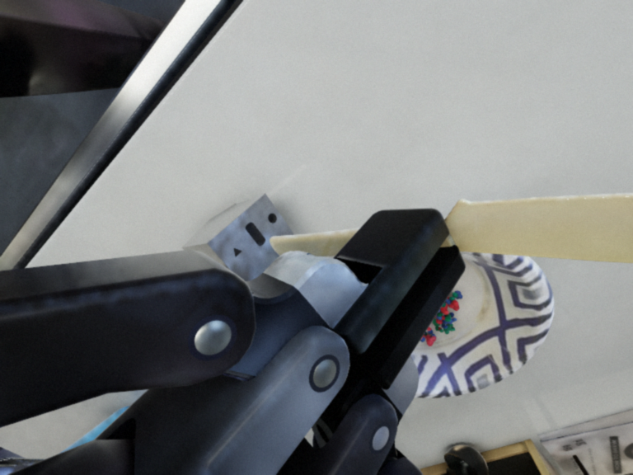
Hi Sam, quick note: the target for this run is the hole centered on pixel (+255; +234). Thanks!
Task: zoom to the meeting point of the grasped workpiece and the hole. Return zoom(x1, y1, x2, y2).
zoom(180, 190, 310, 320)
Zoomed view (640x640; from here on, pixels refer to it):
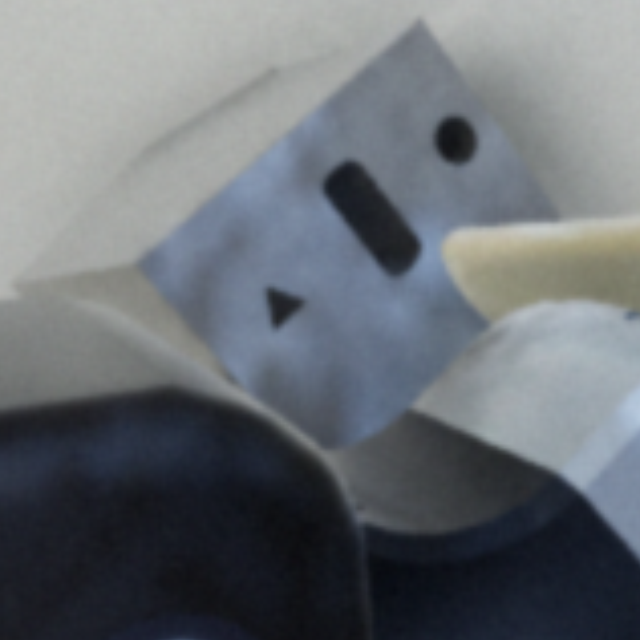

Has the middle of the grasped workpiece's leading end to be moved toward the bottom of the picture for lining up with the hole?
no

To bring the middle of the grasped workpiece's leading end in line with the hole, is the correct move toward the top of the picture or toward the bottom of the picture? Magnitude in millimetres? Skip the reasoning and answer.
up, 8.1 mm

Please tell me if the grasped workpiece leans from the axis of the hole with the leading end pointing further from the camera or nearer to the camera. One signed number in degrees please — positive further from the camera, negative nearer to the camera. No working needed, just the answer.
0.9

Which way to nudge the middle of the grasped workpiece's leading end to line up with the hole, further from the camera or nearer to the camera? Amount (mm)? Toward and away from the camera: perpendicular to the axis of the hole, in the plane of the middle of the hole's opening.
further, 5.4 mm

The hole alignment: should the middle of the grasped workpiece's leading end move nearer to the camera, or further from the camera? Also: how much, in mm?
further, 5.4 mm

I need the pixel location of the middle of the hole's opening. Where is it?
[373, 218]

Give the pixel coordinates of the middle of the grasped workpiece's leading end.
[468, 284]

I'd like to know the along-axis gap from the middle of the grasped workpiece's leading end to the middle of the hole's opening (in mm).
25.7 mm

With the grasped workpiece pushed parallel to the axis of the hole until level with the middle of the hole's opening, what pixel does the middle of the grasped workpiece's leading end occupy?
[340, 296]
